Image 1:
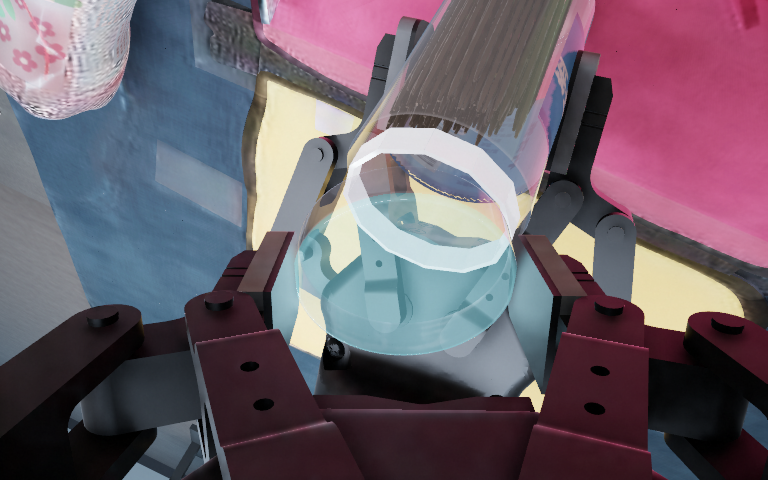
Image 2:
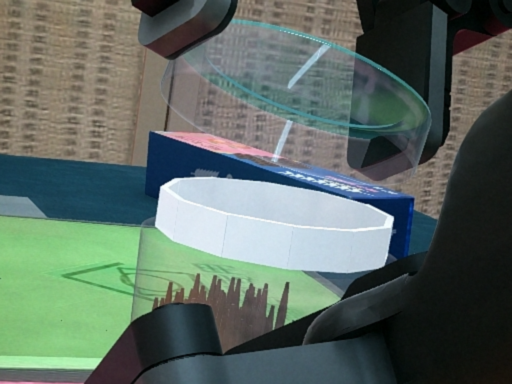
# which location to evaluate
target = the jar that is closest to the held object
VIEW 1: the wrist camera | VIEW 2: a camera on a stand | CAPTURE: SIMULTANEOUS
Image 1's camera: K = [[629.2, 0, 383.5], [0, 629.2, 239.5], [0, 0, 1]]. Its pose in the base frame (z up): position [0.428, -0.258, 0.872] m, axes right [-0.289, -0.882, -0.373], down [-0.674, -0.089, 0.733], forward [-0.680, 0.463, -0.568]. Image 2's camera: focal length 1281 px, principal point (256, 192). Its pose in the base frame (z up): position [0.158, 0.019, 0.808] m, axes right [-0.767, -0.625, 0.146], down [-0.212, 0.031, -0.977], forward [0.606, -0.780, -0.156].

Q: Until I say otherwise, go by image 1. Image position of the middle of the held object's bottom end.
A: (404, 253)
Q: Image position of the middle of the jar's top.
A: (424, 216)
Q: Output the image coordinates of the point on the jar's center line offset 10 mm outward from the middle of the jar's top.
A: (411, 243)
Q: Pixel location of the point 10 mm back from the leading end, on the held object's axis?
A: (404, 280)
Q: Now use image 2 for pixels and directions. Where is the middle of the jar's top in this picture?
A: (278, 201)
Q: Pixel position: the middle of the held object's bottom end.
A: (285, 133)
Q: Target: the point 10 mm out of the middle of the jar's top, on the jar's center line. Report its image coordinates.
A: (285, 153)
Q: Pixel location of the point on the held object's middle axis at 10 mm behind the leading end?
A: (301, 88)
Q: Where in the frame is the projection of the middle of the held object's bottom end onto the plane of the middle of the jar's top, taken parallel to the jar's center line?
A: (275, 200)
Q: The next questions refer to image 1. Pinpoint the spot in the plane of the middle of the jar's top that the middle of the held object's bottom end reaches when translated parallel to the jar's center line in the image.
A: (422, 214)
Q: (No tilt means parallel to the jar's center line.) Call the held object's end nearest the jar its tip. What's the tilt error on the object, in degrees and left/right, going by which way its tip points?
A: 18° left
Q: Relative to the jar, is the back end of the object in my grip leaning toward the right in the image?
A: Yes
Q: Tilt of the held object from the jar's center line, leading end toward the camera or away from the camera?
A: Away
